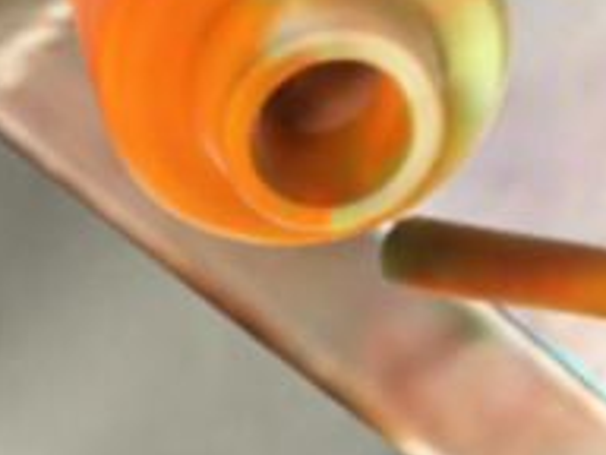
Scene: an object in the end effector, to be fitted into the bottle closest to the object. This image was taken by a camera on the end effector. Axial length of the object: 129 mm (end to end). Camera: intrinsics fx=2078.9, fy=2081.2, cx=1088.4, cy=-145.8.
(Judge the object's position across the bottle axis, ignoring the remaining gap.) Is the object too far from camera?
Yes

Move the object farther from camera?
No

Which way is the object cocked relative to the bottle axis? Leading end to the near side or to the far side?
far side

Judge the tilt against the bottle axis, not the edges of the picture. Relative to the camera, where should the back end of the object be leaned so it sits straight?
Away from the camera
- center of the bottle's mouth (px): (334, 132)
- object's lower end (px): (407, 250)
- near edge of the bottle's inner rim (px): (311, 64)
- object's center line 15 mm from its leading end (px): (508, 280)
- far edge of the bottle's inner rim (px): (357, 199)
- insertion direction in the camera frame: [-0.43, -0.27, 0.86]
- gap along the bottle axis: 11.7 mm
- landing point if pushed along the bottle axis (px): (389, 198)
